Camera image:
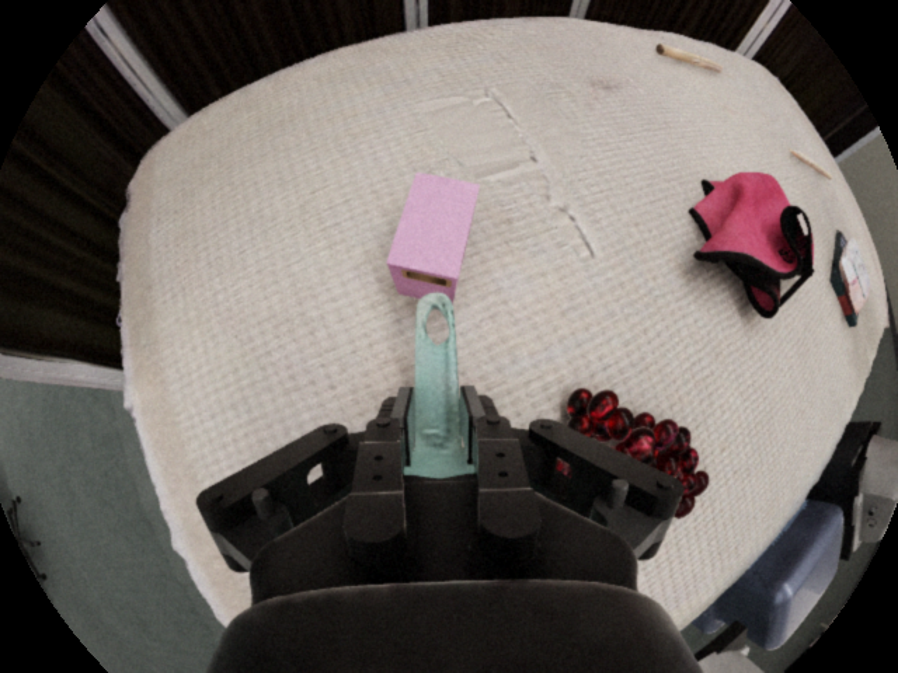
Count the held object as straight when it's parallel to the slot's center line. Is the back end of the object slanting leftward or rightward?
It slants rightward.
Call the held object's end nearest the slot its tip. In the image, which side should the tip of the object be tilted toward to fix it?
Right
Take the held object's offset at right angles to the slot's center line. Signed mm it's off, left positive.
-6.3 mm
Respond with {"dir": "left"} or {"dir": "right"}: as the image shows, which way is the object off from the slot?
{"dir": "right"}
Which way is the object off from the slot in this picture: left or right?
right
